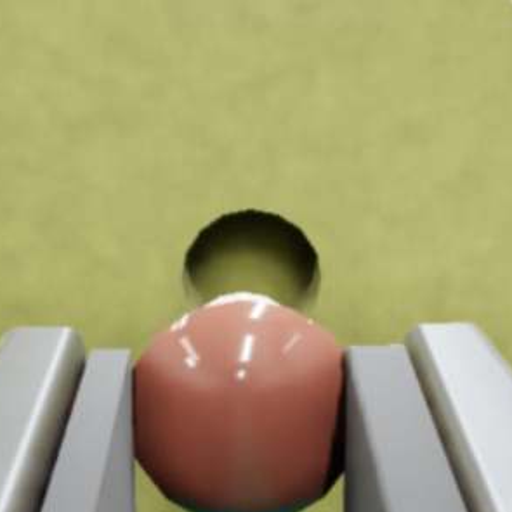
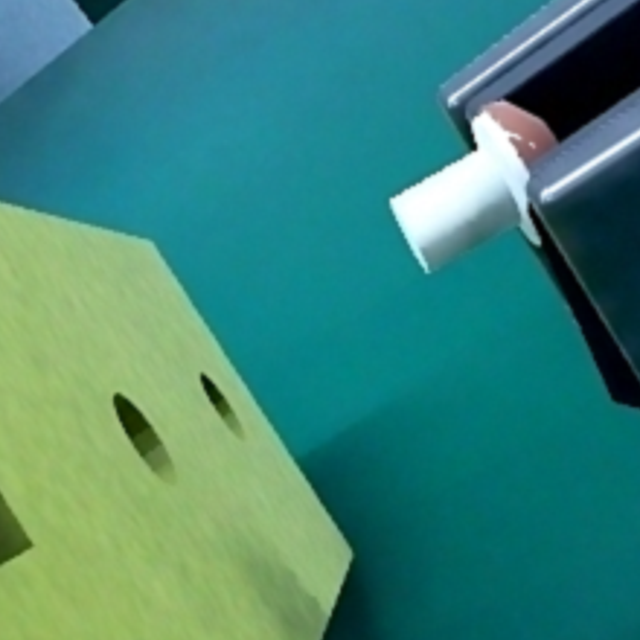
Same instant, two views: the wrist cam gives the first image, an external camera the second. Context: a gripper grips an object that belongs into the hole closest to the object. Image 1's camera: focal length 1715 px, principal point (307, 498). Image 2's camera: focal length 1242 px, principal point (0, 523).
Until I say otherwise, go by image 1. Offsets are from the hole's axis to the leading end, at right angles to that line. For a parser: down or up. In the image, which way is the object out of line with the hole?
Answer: up
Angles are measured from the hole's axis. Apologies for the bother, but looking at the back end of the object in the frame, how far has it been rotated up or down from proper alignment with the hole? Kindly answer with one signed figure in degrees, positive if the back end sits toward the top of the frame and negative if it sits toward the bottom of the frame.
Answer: -6°
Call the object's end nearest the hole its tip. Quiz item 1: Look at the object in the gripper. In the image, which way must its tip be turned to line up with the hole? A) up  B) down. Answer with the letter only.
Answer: B
